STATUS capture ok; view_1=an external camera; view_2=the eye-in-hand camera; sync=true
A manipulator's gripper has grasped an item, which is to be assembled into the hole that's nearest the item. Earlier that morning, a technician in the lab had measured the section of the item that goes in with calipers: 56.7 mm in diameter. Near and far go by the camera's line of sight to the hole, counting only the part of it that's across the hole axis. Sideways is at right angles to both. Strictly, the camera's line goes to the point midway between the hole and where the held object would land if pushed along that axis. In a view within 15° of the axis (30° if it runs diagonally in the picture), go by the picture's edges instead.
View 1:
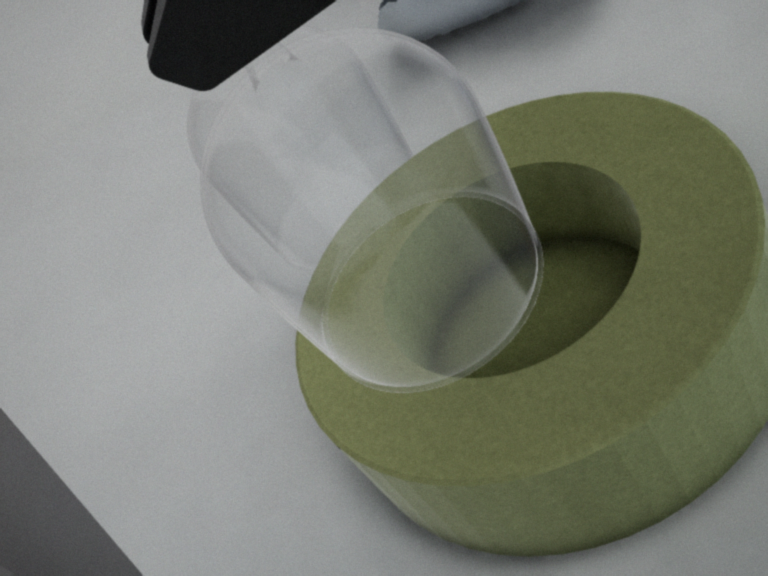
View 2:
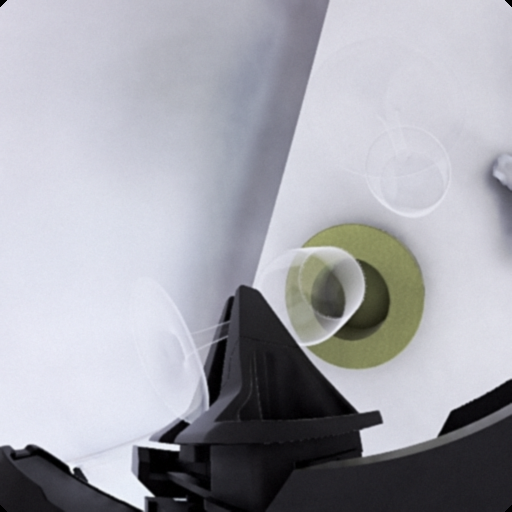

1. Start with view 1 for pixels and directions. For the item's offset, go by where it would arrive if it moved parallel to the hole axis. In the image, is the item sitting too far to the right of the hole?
No

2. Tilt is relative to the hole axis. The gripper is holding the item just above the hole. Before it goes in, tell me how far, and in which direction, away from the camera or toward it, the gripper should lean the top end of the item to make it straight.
6 degrees, away from the camera
